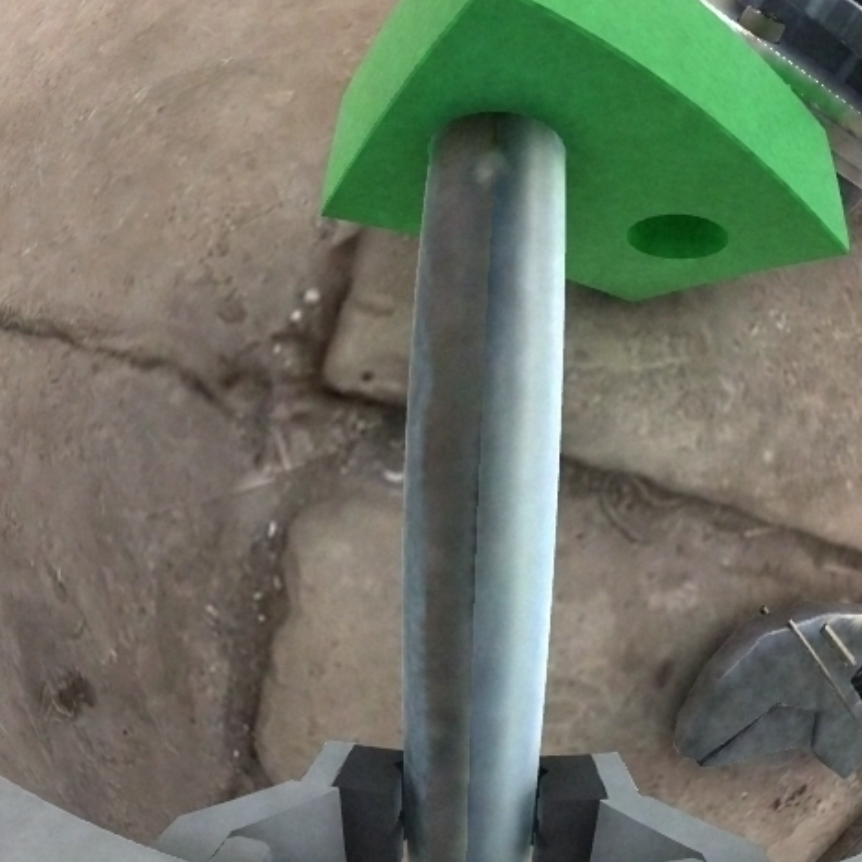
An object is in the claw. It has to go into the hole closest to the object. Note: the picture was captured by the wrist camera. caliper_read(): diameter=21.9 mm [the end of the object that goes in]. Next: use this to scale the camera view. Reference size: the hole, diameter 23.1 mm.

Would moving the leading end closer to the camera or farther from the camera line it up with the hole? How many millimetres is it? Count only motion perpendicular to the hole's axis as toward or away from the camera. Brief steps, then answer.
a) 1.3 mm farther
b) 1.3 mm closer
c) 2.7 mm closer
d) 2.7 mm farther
Leading end at (498, 149), hole at (497, 154)
Gap along the axis ≈ 0.7 mm
Pushed straight in, it lands at (498, 145)
Its miss has a component of 8.8 px closer to the camera
Scale that way ≈ 3.28 px/mm
Offset = 8.8 / 3.28 = 2.7 mm
Final answer: d
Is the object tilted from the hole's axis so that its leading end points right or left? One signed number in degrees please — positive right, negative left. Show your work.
Leading end at (498, 149)
50 mm back along its center line: (486, 454)
If it were straight, that would be at (481, 454)
The difference has a component of 5.5 px right
At about 7.11 px/mm, that's 5.5 / 7.11 = 0.8 mm
Its tail end leans asin(0.8 / 50) = 1° that way, so its leading end points left
Final answer: -1
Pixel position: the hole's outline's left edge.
(427, 152)
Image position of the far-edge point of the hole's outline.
(495, 188)
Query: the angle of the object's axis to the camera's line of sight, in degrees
54°
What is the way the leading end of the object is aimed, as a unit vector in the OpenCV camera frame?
[0.04, -1.00, -0.05]
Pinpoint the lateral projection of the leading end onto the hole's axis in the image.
(497, 157)
